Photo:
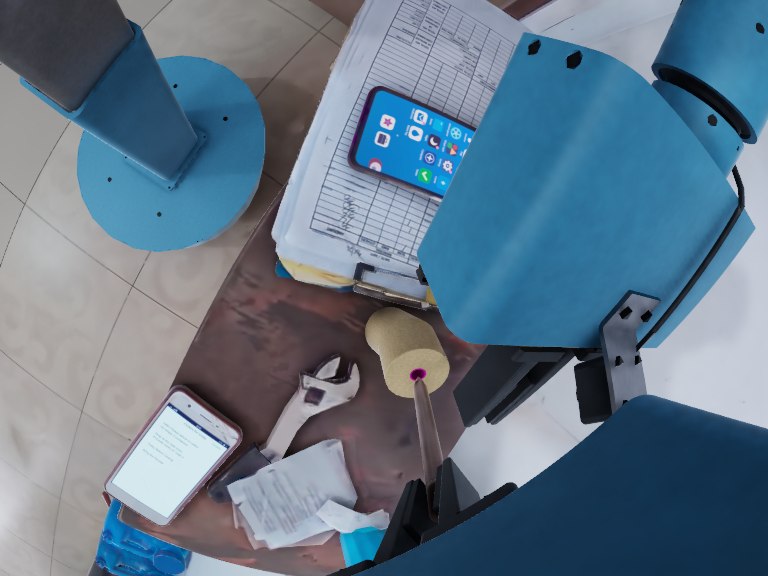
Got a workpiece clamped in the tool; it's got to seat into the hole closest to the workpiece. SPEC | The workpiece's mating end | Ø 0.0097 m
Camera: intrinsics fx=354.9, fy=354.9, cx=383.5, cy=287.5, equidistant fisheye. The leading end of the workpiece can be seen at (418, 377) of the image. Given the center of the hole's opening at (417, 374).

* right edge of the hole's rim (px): (424, 372)
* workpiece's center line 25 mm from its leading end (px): (420, 391)
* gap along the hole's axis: 2 mm
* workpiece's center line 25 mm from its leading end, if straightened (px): (426, 400)
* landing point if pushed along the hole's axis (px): (417, 375)

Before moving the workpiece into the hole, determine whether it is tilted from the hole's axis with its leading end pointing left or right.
right

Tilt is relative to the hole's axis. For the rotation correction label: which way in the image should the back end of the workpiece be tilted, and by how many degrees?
Right, 3.3°

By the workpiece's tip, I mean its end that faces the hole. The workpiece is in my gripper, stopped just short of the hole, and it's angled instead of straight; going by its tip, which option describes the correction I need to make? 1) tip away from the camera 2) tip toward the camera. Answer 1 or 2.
2

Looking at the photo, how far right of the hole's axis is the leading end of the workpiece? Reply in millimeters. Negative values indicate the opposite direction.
0

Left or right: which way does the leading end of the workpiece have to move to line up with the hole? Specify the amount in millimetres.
0 mm
